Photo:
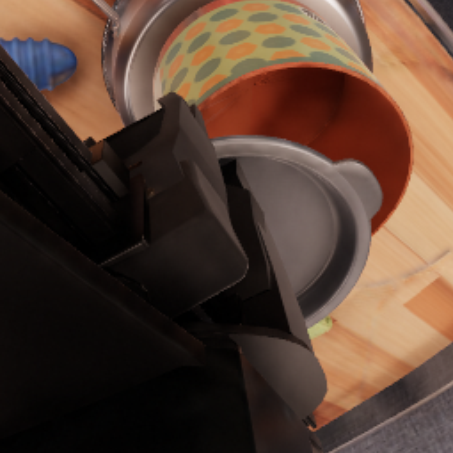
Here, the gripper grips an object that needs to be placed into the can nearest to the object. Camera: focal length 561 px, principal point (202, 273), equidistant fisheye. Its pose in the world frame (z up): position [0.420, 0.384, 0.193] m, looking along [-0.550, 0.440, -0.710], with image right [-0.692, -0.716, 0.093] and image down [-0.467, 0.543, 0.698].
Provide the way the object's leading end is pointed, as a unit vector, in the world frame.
[-0.01, 0.02, -1.00]
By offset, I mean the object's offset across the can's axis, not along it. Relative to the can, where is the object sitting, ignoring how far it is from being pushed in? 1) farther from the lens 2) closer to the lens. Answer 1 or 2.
1
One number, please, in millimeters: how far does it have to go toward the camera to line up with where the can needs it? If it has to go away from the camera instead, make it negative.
+5.7 mm
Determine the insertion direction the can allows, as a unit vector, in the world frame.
[0.00, 0.00, -1.00]
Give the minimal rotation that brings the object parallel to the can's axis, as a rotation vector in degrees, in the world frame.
[-1, -1, 0]
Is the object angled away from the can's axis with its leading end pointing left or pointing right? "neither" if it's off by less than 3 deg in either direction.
neither
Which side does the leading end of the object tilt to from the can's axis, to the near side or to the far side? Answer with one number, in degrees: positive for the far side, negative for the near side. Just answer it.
1.0
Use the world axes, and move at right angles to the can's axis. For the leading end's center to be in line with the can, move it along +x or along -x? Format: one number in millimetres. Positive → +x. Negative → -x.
-3.7
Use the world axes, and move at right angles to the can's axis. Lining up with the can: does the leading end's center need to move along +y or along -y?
-y
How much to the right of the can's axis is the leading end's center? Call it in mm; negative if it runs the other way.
-18.7
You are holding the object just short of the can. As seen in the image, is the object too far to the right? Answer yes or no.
No
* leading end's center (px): (230, 245)
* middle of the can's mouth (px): (293, 181)
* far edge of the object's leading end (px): (254, 316)
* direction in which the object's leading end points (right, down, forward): [-0.10, -0.68, 0.72]
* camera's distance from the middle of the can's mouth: 13.7 cm
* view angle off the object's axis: 41.4 deg
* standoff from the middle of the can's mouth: 10.0 mm
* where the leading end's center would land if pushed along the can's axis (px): (225, 219)
